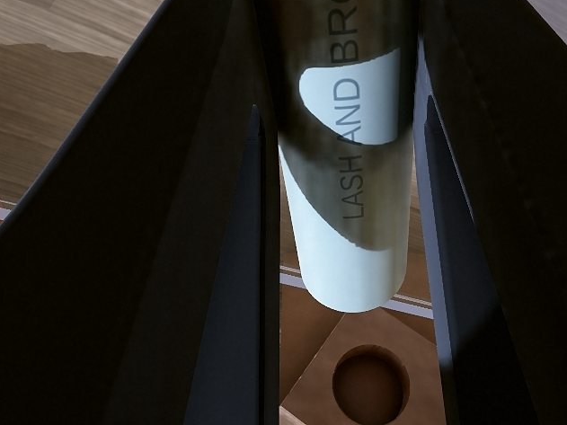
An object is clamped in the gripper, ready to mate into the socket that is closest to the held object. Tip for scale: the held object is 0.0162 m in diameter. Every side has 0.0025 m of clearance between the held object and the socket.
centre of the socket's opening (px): [371, 383]
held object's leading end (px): [353, 265]
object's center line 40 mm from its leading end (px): [341, 63]
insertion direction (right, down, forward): [-0.11, 0.55, 0.83]
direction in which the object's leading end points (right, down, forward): [0.04, 0.65, 0.76]

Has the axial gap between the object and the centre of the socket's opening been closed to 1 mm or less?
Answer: no
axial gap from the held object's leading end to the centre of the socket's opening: 79 mm
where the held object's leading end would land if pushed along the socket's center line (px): [317, 385]

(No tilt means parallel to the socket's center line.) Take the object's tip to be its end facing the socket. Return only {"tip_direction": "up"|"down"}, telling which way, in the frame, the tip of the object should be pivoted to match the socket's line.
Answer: {"tip_direction": "up"}

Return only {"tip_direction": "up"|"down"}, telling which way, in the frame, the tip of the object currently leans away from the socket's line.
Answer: {"tip_direction": "down"}

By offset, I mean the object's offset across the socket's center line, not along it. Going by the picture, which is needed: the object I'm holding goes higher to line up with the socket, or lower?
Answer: higher

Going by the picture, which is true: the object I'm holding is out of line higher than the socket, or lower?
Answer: lower

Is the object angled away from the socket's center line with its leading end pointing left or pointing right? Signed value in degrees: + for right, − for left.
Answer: 9

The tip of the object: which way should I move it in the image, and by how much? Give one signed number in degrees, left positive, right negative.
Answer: 9°

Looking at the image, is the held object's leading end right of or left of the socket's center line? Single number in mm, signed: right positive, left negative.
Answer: -14

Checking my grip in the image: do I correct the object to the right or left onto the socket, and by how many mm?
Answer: Right, 14 mm
